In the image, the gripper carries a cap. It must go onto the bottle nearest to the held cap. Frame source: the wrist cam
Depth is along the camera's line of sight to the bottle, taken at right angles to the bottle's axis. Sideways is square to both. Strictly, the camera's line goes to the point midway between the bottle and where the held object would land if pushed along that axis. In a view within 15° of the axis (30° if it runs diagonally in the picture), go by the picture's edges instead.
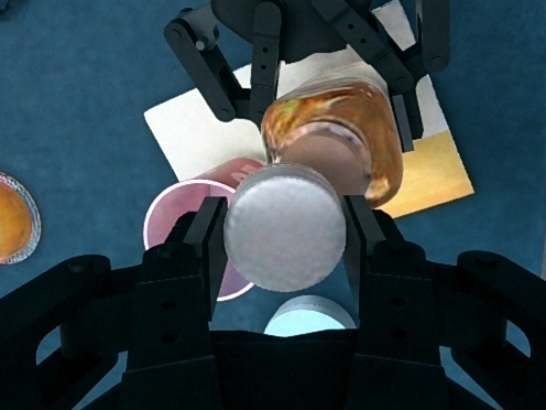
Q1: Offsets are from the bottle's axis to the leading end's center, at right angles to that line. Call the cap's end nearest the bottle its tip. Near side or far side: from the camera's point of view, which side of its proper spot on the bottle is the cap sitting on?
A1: Far side

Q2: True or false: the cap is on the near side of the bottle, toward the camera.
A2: False

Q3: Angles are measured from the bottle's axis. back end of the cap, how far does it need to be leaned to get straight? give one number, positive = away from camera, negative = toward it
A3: +6°

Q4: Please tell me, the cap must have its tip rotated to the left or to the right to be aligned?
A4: To the right.

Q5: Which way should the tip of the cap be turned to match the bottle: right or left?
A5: Right
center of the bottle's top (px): (318, 178)
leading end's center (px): (285, 215)
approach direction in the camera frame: [0.20, -0.20, 0.96]
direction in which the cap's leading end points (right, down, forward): [-0.02, -0.20, 0.98]
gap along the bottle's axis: 18 mm
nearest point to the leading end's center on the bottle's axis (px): (311, 194)
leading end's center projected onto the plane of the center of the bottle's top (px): (295, 197)
